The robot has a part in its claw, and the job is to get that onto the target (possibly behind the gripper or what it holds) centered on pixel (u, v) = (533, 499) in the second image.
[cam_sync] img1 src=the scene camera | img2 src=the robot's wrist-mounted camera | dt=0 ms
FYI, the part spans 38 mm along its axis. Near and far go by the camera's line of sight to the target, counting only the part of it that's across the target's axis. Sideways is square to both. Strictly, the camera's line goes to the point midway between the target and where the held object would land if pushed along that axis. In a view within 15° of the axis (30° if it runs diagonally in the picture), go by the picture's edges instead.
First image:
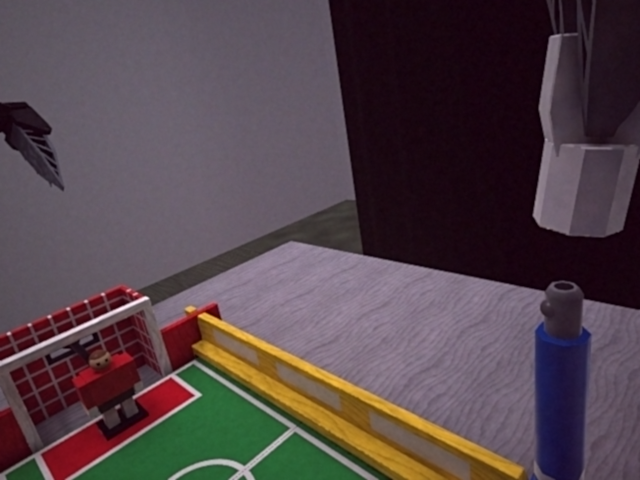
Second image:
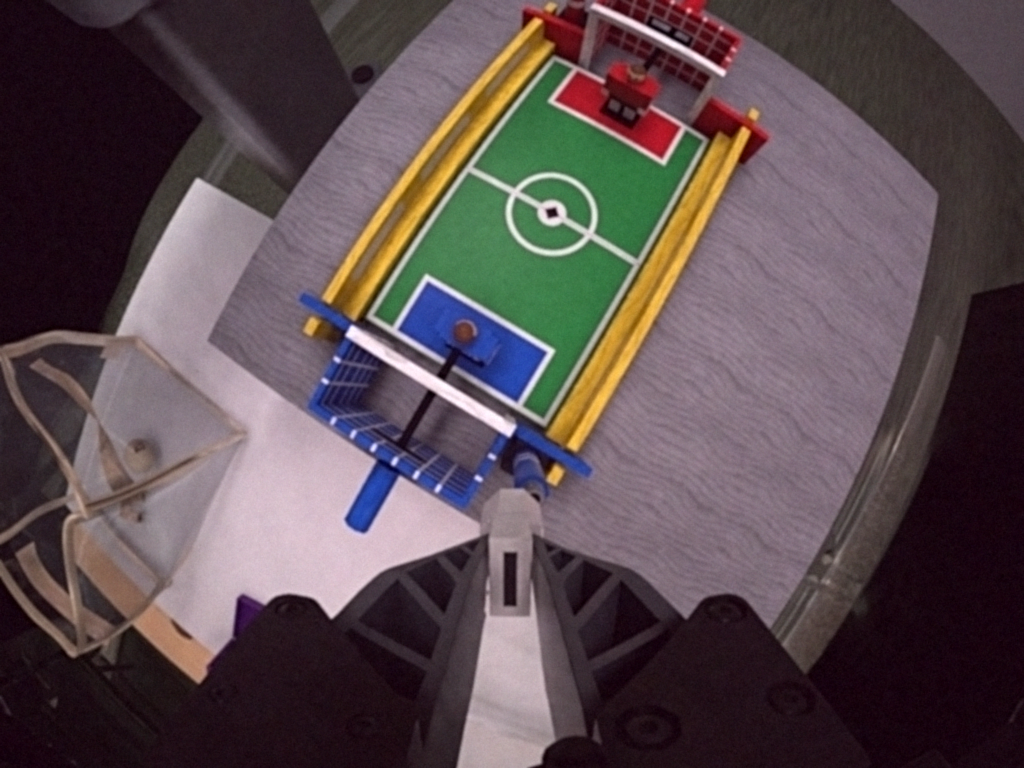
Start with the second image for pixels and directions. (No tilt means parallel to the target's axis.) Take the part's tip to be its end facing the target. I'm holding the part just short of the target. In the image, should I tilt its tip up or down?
Down

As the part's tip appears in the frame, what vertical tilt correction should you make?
Tip tilted down

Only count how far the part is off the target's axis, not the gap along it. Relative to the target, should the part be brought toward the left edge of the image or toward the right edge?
It should be brought toward the right edge.
